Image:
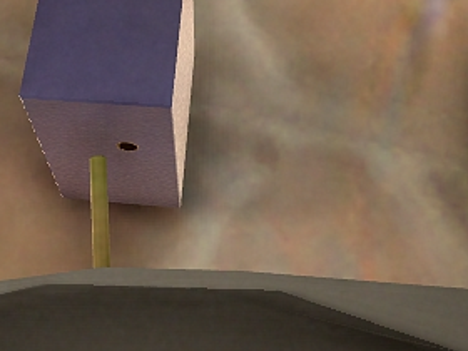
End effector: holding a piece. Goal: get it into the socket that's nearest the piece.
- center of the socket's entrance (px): (127, 146)
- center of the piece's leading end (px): (98, 158)
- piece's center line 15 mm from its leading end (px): (99, 221)
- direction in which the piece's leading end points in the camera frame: [-0.01, -0.88, 0.47]
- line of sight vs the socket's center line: 66 deg
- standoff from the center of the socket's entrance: 6 mm
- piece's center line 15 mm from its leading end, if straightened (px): (89, 221)
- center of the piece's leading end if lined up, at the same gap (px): (124, 170)
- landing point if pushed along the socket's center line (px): (101, 134)
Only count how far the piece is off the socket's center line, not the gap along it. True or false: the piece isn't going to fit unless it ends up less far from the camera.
False
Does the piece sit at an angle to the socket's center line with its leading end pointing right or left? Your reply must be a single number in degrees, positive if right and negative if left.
-9
